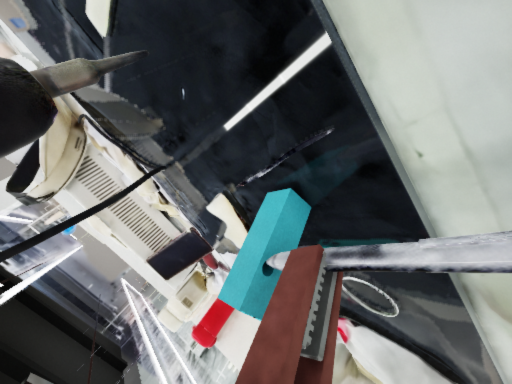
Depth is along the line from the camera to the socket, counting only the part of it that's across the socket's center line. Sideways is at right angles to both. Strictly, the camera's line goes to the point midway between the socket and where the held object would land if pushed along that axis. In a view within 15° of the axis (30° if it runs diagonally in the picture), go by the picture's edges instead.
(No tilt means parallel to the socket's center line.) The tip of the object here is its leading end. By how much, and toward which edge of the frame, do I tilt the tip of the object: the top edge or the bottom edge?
9° toward the top edge
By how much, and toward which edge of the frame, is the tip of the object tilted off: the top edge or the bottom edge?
9° toward the bottom edge
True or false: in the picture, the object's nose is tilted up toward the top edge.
False
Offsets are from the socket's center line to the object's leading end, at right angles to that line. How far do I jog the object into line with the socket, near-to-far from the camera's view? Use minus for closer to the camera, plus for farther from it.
+4.4 mm
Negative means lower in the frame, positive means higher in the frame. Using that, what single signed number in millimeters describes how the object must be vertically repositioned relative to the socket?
-3.4 mm
